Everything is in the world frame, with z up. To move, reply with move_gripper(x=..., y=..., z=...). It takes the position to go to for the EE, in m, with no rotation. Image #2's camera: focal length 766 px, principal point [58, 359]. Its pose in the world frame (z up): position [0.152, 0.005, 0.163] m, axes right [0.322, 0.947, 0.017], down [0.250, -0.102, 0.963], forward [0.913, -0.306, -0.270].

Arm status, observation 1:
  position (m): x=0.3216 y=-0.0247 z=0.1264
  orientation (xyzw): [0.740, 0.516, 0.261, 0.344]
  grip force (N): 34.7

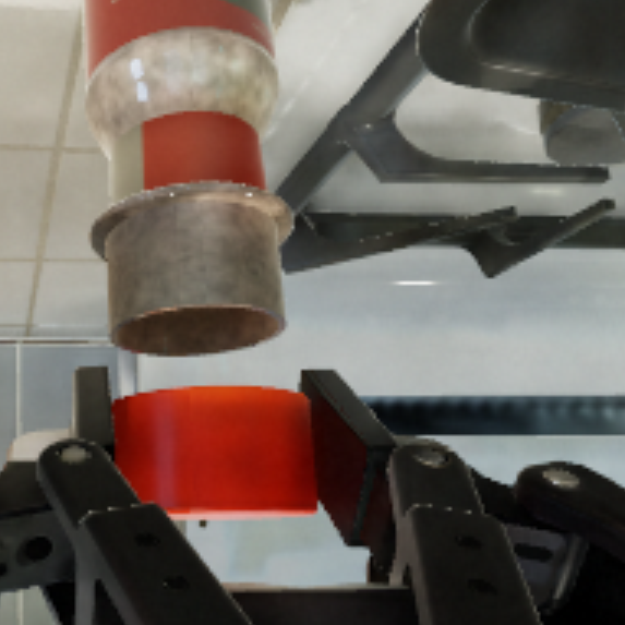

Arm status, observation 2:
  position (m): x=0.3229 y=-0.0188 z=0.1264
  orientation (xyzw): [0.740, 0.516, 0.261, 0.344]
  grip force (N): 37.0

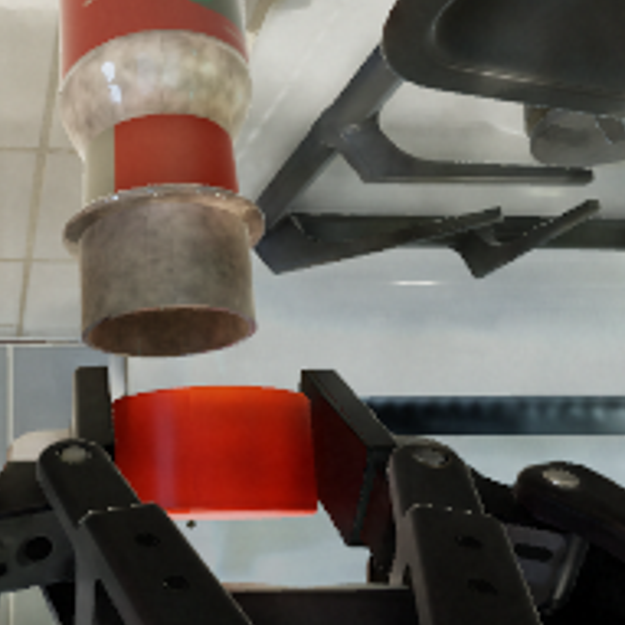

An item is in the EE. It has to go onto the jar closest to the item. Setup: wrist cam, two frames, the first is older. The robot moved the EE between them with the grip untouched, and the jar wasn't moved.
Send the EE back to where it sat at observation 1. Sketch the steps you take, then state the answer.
Now at x=0.3229 y=-0.0188 z=0.1264
Move by x=-0.0013 y=-0.0059 z=0.0000
x: 0.3229 - 0.0013 = 0.3216
y: -0.0188 - 0.0059 = -0.0247
z: 0.1264 + 0.0000 = 0.1264
=> move_gripper(x=0.3216, y=-0.0247, z=0.1264)
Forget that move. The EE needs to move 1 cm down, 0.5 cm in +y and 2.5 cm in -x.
move_gripper(x=0.2979, y=-0.0138, z=0.1164)
